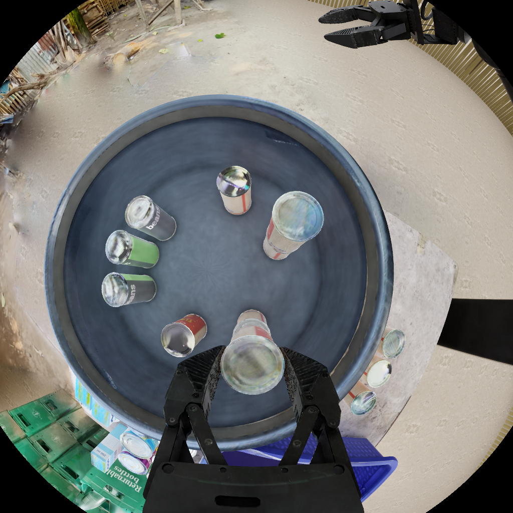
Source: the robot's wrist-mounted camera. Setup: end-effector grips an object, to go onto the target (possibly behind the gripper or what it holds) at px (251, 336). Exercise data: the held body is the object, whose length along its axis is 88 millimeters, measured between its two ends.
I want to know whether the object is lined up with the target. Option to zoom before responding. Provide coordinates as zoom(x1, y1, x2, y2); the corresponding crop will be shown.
zoom(200, 300, 320, 420)
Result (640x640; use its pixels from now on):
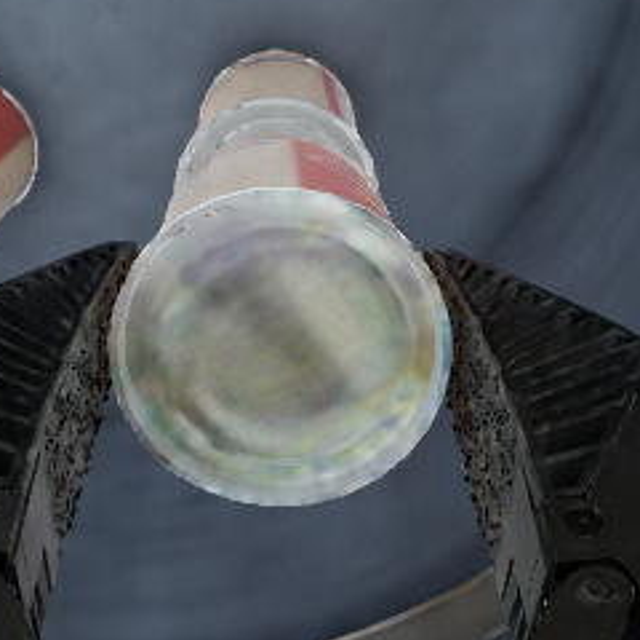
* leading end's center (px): (276, 242)
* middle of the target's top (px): (276, 195)
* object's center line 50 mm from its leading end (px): (278, 295)
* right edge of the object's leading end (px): (391, 242)
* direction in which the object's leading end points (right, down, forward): [-0.03, 0.22, 0.97]

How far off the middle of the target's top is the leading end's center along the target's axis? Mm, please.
Can't tell exactly from this far: about 24 to 53 mm. A closer look would help.
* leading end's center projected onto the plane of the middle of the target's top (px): (277, 205)
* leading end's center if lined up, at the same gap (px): (275, 232)
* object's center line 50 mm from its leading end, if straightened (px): (276, 323)

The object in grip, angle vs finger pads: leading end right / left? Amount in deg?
0.0°

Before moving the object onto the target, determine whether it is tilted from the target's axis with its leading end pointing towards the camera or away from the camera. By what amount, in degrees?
away, 6.3°

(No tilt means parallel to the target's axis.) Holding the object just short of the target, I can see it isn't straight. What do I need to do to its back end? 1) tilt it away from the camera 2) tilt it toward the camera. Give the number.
1

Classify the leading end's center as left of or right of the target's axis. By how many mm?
right, 0.3 mm

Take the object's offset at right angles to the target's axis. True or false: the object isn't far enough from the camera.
False

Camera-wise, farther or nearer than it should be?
Farther
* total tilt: 6.3°
